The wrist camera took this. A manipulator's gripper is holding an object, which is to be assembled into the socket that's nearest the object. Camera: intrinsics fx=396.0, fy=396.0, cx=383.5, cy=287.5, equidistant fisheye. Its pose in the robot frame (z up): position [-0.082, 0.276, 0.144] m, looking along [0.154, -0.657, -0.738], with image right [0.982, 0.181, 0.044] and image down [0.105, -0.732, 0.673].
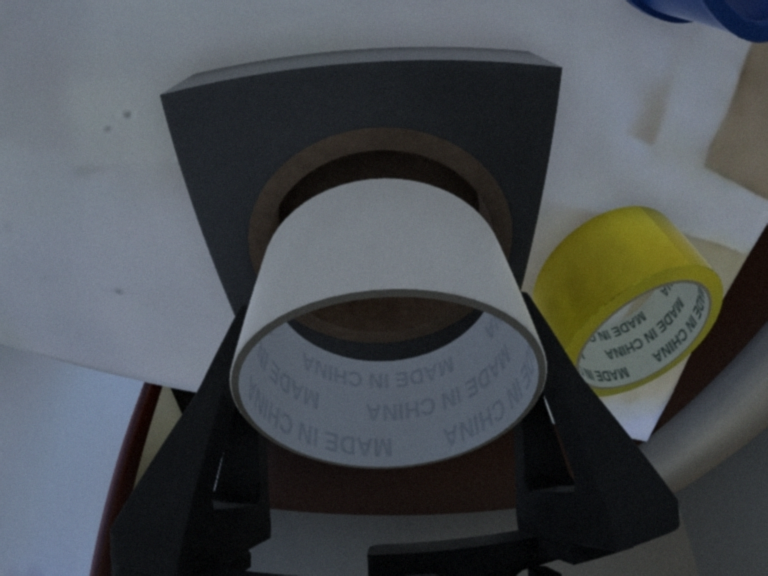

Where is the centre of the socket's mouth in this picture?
[381, 256]
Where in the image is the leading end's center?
[383, 289]
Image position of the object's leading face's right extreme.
[502, 282]
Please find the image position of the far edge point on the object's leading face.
[388, 364]
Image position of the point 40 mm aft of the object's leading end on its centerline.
[389, 391]
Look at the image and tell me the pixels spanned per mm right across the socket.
2.8
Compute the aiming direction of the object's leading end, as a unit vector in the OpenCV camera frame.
[-0.04, -0.66, 0.75]
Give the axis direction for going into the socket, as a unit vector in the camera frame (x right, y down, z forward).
[-0.04, -0.67, 0.74]
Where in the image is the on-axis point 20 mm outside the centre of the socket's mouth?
[384, 294]
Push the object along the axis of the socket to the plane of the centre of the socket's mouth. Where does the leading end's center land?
[381, 257]
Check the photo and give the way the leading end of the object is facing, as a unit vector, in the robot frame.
[0.01, -0.02, -1.00]
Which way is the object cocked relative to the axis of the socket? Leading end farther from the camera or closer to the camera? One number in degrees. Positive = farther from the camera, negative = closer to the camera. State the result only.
1
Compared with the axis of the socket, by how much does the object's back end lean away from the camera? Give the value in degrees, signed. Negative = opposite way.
-1
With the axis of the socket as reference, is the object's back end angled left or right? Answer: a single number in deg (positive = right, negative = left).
0
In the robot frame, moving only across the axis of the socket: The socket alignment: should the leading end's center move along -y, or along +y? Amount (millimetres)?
+y, 1 mm
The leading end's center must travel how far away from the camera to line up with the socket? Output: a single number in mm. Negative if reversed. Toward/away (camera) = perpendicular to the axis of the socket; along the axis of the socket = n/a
-1
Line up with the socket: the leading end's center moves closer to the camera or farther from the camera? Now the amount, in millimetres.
closer, 1 mm
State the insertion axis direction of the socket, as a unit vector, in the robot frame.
[0.00, 0.00, -1.00]
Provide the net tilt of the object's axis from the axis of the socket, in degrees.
1 deg
